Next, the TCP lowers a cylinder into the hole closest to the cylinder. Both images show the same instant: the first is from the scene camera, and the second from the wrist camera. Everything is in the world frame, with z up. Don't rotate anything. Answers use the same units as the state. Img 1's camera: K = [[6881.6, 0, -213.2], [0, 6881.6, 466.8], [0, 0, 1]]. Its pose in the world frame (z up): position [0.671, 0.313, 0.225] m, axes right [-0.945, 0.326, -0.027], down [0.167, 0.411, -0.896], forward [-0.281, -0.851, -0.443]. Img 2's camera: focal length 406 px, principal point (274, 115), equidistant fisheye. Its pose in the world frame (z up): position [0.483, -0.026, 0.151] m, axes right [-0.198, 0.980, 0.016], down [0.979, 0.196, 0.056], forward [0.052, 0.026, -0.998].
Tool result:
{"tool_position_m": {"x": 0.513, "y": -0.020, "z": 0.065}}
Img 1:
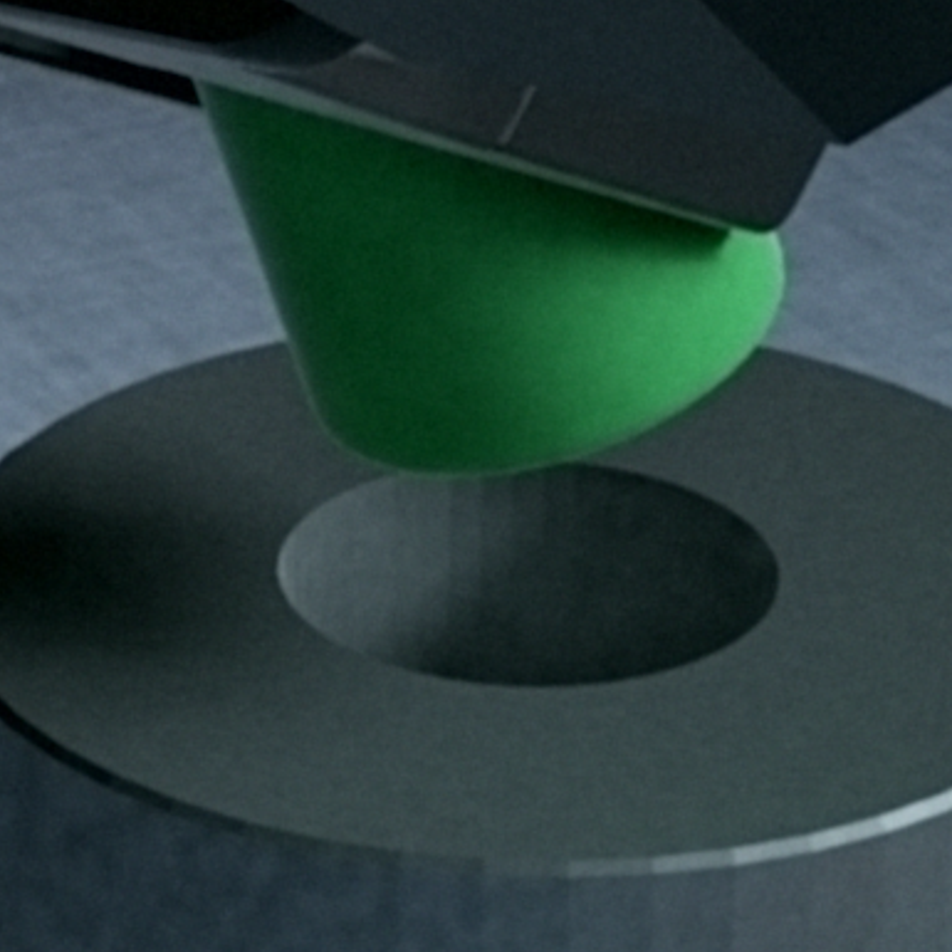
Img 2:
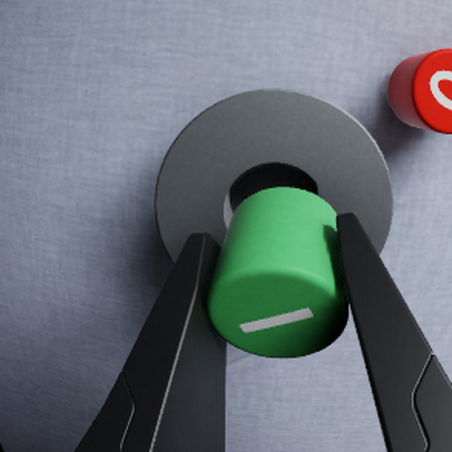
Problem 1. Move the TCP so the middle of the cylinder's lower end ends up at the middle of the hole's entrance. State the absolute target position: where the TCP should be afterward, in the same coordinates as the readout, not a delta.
{"x": 0.513, "y": -0.023, "z": 0.049}
